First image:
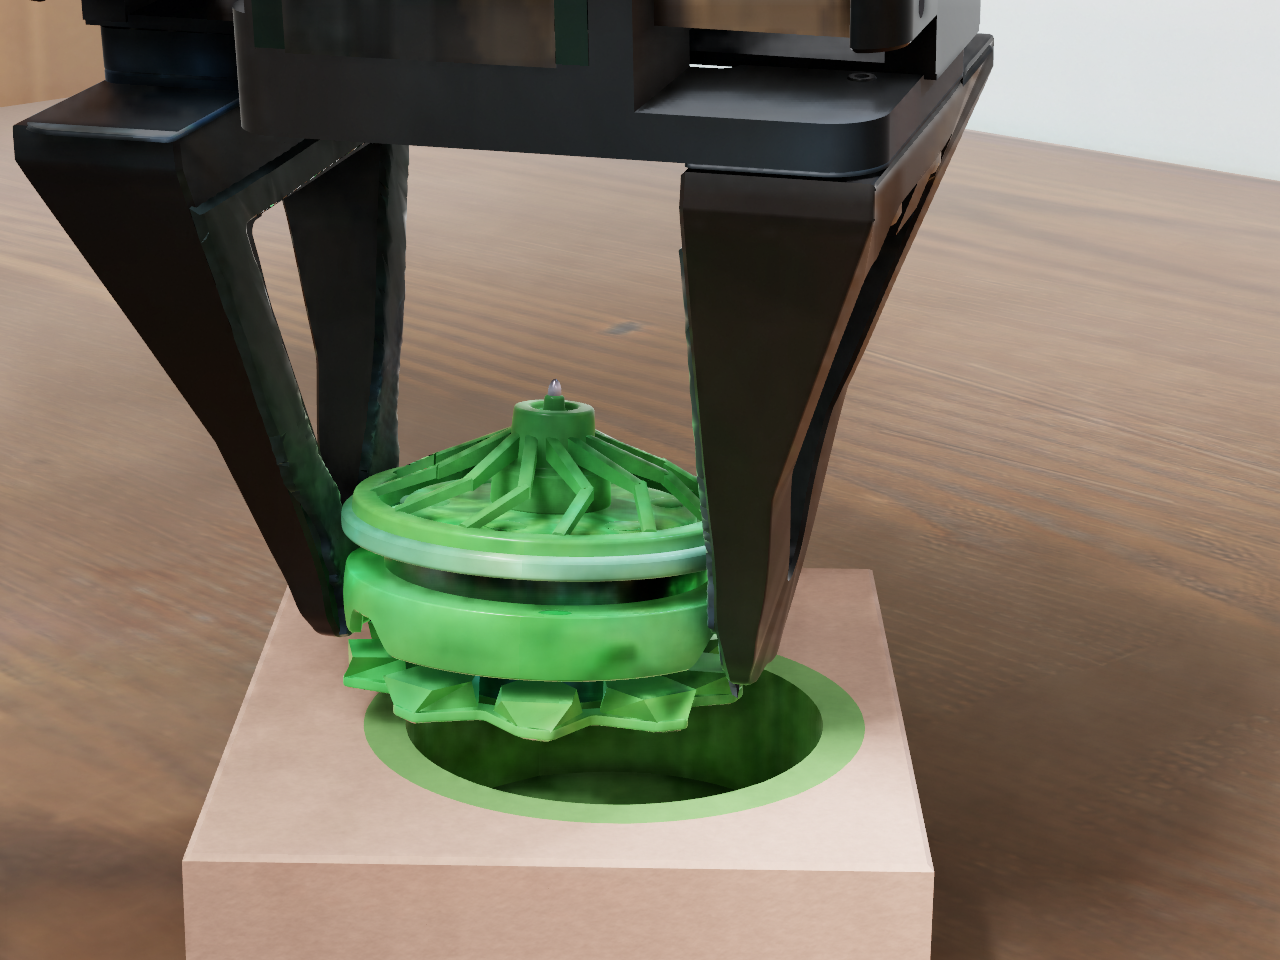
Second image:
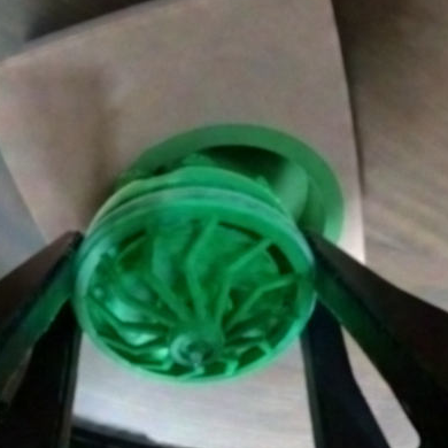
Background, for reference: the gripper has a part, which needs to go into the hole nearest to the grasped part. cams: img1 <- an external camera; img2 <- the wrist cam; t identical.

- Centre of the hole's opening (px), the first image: (613, 718)
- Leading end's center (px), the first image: (543, 683)
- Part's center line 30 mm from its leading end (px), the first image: (552, 448)
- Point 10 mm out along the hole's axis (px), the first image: (614, 643)
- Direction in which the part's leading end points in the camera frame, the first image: [-0.04, 0.98, 0.21]
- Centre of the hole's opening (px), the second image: (227, 236)
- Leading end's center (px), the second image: (191, 247)
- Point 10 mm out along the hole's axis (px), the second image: (230, 261)
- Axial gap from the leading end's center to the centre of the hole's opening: 3.7 mm
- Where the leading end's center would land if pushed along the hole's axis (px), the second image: (191, 238)
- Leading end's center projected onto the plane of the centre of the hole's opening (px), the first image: (543, 710)
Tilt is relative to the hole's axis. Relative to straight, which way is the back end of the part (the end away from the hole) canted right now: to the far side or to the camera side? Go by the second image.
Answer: Camera side
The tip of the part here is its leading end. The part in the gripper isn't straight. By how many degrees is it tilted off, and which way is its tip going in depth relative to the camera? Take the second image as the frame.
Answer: 6°, tip away from the camera
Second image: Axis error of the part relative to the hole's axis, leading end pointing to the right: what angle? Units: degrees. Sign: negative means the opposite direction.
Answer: -1
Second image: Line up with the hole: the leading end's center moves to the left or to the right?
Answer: Right
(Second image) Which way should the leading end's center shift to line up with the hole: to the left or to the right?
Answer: Right
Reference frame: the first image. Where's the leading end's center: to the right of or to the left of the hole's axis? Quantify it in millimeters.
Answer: Left, 8.9 mm
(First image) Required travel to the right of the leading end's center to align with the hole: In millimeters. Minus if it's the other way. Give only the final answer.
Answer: 8.9
